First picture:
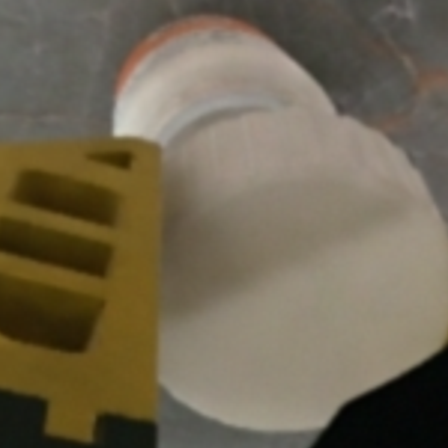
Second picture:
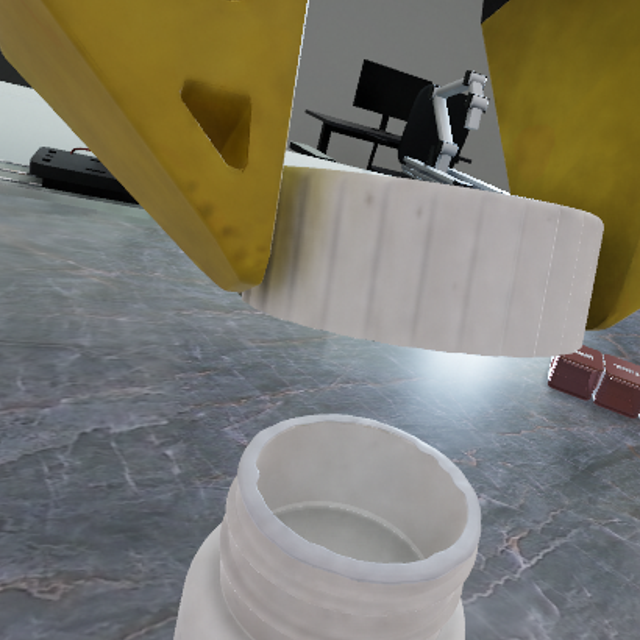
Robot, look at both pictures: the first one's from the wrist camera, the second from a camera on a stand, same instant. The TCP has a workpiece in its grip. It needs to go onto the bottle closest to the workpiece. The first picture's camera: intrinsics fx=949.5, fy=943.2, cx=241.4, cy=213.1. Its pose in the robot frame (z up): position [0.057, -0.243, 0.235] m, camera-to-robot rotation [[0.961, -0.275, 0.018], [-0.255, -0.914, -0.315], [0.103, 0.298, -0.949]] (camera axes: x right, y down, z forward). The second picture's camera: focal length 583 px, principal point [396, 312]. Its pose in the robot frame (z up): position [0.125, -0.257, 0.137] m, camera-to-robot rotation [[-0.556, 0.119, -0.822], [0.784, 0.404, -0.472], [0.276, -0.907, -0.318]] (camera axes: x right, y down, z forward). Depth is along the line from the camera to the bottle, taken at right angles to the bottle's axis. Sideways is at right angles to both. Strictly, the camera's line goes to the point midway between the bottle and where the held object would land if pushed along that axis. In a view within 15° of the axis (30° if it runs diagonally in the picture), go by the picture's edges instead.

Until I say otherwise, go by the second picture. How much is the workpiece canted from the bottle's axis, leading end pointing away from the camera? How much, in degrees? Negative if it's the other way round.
-10
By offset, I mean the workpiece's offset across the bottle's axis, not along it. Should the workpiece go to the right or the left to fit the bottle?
It should go to the right.
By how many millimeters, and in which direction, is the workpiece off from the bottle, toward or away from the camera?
2.5 mm toward the camera
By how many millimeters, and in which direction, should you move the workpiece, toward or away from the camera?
2.5 mm away from the camera
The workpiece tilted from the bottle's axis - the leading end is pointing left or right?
Right
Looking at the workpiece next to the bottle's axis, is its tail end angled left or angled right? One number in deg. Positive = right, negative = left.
-9
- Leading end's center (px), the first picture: [282, 247]
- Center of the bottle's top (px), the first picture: [243, 199]
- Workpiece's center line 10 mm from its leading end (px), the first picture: [292, 288]
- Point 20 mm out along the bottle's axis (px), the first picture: [258, 238]
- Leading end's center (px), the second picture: [409, 313]
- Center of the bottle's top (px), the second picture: [364, 479]
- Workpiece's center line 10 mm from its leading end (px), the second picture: [422, 233]
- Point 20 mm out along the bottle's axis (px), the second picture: [403, 357]
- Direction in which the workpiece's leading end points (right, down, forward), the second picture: [-0.15, 0.98, 0.15]
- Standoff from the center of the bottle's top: 27.1 mm
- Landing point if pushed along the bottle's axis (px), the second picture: [355, 488]
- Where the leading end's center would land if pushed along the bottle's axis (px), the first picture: [259, 192]
